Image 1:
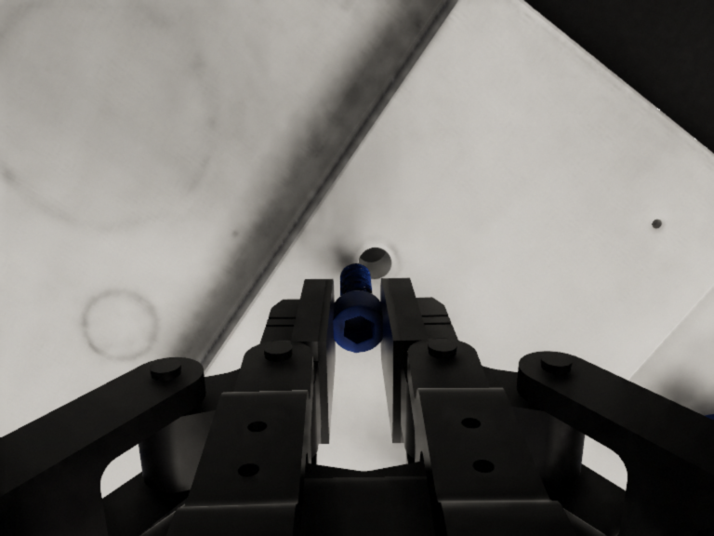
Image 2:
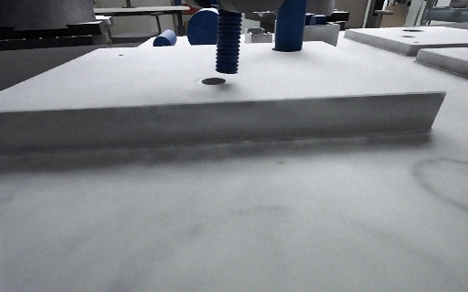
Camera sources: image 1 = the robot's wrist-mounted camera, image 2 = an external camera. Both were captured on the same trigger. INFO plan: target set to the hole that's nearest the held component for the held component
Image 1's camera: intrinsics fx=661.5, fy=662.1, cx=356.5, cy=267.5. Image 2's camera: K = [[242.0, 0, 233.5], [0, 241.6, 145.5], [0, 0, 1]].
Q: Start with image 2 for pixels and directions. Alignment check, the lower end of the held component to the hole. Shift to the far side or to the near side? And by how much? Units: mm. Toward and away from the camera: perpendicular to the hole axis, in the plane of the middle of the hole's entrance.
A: far side, 3 mm
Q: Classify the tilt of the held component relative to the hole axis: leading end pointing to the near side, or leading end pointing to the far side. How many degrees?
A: near side, 3 degrees
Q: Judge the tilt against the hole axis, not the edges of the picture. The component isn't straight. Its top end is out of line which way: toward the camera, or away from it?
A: away
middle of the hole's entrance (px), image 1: (374, 263)
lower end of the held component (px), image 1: (355, 276)
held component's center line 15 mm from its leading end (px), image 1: (356, 302)
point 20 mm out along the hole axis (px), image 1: (380, 289)
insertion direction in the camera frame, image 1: [-0.05, -0.33, 0.94]
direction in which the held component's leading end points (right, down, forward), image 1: [-0.03, -0.43, 0.90]
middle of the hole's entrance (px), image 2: (213, 80)
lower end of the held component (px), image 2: (226, 71)
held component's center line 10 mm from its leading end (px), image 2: (228, 41)
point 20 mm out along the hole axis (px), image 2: (209, 21)
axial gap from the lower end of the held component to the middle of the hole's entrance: 4 mm
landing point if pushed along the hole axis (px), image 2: (226, 83)
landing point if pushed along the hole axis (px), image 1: (354, 271)
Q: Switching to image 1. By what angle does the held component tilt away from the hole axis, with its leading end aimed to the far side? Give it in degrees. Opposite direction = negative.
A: -6
